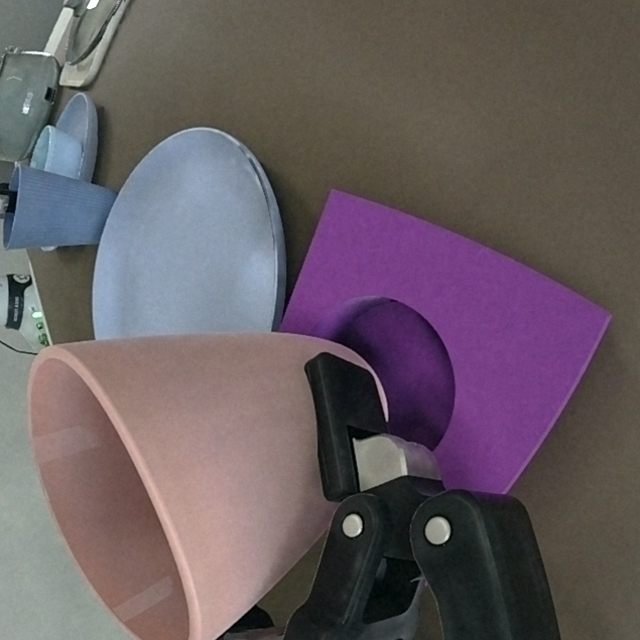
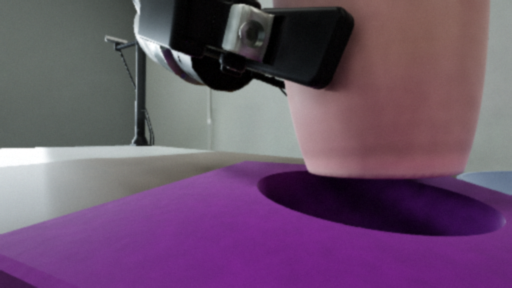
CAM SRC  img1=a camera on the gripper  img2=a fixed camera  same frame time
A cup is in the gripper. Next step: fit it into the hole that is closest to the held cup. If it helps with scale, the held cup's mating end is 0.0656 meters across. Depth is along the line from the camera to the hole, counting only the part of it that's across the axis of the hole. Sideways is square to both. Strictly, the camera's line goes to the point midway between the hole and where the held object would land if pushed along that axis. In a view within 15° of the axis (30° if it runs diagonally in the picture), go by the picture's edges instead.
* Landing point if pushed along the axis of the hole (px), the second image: [372, 181]
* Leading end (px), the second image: [372, 171]
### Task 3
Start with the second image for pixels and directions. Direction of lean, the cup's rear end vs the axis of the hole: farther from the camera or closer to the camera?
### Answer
Farther
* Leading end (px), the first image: [327, 407]
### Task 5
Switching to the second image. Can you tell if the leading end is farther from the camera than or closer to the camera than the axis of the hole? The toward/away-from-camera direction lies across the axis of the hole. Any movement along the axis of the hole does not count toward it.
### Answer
Farther
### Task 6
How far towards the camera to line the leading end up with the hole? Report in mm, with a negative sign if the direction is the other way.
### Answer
16.7
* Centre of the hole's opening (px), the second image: [351, 187]
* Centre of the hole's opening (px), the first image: [367, 387]
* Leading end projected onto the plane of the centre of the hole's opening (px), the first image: [333, 405]
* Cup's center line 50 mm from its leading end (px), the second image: [363, 56]
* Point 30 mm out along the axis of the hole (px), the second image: [354, 105]
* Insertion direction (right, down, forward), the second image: [-0.02, 1.00, 0.04]
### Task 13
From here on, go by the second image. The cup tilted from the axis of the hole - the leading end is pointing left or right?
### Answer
Right
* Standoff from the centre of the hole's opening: 4.3 mm
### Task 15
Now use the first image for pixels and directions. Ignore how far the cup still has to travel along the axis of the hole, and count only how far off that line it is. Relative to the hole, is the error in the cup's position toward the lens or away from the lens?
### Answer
Away from the lens
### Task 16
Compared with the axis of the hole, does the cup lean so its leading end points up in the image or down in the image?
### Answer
Up
